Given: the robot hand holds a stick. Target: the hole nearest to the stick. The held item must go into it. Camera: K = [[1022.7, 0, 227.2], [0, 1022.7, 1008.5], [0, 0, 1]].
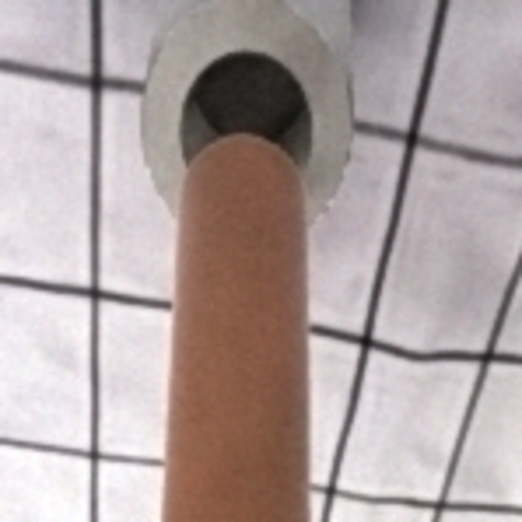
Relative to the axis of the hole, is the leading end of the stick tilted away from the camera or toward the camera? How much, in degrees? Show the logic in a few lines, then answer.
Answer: Leading end at (242, 203)
50 mm back along its center line: (236, 388)
If it were straight, that would be at (232, 352)
The difference has a component of 36.7 px away from the camera
At about 5.59 px/mm, that's 36.7 / 5.59 = 6.6 mm
Its back end leans asin(6.6 / 50) = 8° that way, so its leading end points toward the camera
Answer: 8° toward
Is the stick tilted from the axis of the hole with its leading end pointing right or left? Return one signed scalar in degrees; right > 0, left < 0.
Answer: -1
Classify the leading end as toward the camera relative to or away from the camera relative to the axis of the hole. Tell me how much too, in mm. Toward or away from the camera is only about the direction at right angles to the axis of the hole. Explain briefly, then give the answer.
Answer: Leading end at (242, 203), hole at (246, 136)
Gap along the axis ≈ 17.1 mm
Pushed straight in, it lands at (245, 159)
Its miss has a component of 23.0 px away from the camera
Scale that way ≈ 5.85 px/mm
Offset = 23.0 / 5.85 = 3.9 mm
Answer: 3.9 mm away
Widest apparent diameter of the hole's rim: 162 px
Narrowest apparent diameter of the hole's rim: 133 px
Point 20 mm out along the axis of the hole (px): (242, 187)
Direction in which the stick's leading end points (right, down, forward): [0.03, -0.94, 0.33]
